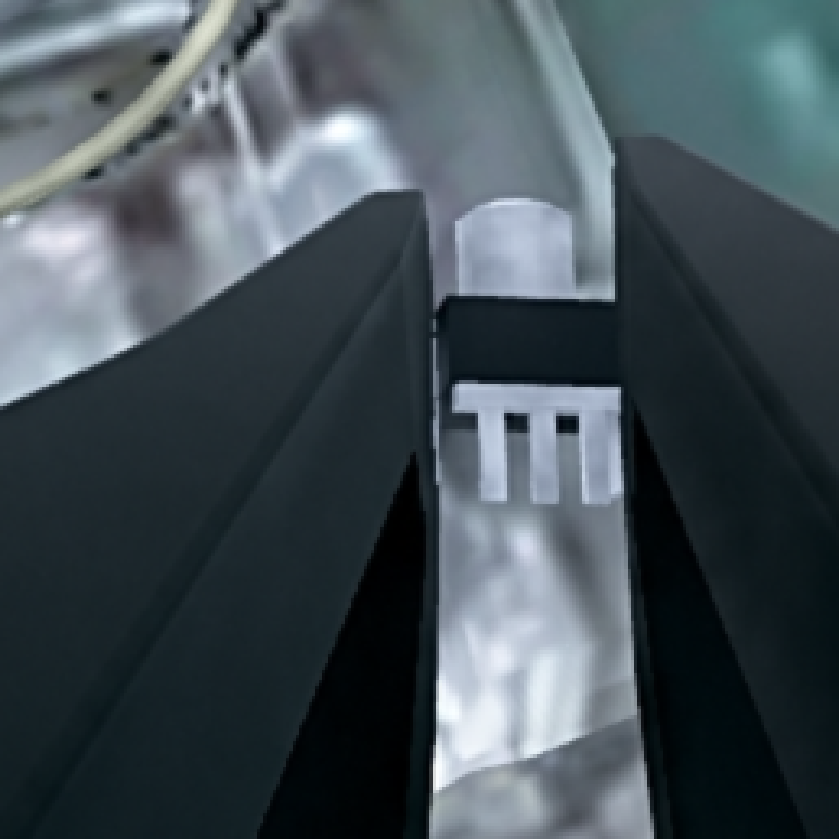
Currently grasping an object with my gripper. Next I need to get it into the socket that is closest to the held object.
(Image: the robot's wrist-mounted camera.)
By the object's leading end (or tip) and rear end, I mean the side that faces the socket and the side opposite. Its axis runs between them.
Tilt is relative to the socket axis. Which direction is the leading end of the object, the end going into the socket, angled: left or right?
left

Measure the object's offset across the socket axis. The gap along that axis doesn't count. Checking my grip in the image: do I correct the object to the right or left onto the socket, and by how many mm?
Right, 3.0 mm

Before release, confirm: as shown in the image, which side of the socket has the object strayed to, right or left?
Left

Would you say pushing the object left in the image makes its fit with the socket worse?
Yes

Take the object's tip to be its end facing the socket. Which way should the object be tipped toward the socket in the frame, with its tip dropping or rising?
rising

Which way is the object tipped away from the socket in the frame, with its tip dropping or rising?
dropping

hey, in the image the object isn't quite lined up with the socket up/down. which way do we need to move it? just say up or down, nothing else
down

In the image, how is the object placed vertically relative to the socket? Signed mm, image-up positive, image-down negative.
+5.0 mm

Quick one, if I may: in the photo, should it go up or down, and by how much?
Down, 5.0 mm
